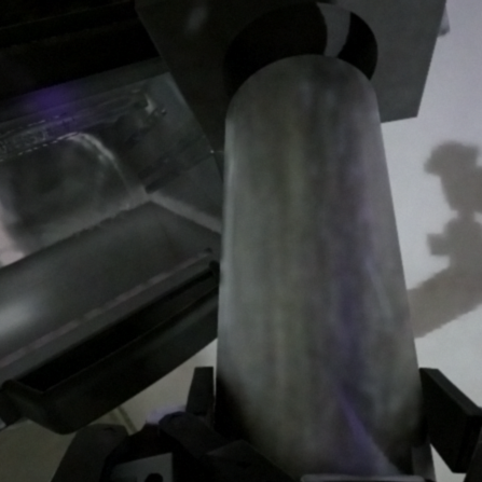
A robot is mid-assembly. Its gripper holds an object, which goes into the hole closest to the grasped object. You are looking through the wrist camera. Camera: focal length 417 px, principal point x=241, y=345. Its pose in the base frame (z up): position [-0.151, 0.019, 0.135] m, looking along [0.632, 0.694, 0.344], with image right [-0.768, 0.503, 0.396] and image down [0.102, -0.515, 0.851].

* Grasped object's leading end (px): x=299, y=123
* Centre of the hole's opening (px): x=297, y=74
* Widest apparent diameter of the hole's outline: 159 px
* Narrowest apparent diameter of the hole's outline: 117 px
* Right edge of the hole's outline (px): x=377, y=62
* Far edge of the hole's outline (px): x=300, y=123
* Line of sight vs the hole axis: 50 deg
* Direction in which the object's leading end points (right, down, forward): [0.00, -0.96, 0.29]
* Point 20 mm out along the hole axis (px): x=299, y=112
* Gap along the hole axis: 23.3 mm
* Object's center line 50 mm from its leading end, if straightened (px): x=304, y=223
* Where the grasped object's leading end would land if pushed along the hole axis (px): x=297, y=78
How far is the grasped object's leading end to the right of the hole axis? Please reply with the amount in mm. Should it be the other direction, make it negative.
-0.2
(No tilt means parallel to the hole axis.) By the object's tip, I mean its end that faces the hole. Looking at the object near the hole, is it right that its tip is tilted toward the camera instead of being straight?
No
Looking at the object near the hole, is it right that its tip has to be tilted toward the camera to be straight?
Yes
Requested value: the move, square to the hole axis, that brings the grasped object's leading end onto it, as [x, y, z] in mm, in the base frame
[-1.6, -2.0, -1.4]
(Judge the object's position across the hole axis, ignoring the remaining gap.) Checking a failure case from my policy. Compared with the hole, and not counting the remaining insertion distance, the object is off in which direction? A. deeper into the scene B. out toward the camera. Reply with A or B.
A
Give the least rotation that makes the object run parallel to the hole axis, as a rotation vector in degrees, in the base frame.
[-8, 4, 3]
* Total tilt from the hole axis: 9 deg
